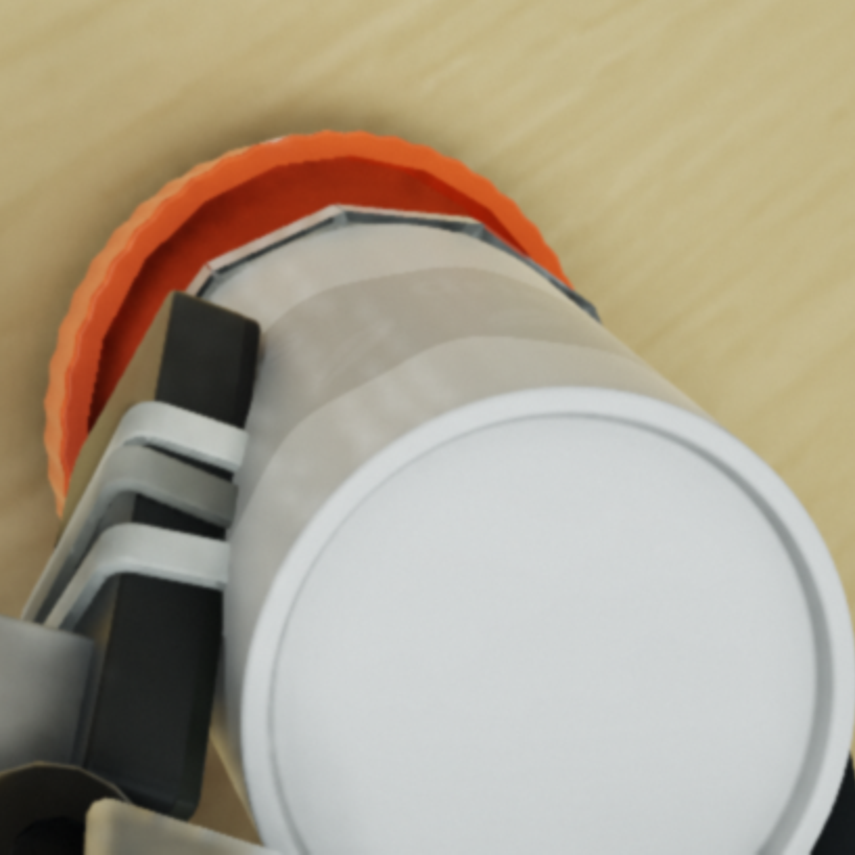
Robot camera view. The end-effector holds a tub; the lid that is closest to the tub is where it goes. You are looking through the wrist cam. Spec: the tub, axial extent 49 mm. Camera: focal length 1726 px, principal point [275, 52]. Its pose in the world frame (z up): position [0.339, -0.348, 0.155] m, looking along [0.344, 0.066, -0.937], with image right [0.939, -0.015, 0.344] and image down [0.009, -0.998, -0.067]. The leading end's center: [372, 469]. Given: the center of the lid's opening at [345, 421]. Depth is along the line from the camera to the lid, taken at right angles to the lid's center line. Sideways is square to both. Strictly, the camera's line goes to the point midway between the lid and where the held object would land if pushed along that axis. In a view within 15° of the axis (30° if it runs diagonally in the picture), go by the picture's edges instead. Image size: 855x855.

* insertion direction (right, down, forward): [-0.34, 0.07, 0.94]
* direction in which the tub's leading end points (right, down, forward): [-0.16, -0.03, 0.99]
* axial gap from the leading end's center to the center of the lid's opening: 0.71 cm
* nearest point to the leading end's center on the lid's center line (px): [377, 432]
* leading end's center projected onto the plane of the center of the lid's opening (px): [340, 456]
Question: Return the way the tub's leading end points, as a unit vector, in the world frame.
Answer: [0.19, 0.10, -0.98]
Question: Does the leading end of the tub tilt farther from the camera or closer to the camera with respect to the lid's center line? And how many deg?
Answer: farther, 8°
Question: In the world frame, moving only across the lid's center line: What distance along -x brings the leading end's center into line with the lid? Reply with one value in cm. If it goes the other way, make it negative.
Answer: -0.05
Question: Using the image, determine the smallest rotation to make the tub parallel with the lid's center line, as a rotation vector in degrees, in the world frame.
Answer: [-6, 11, 0]
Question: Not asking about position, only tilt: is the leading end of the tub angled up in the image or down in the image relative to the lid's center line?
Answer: up
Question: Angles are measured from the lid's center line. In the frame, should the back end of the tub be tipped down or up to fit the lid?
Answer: up
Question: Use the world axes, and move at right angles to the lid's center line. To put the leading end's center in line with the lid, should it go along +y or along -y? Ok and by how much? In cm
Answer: +y, 0.31 cm
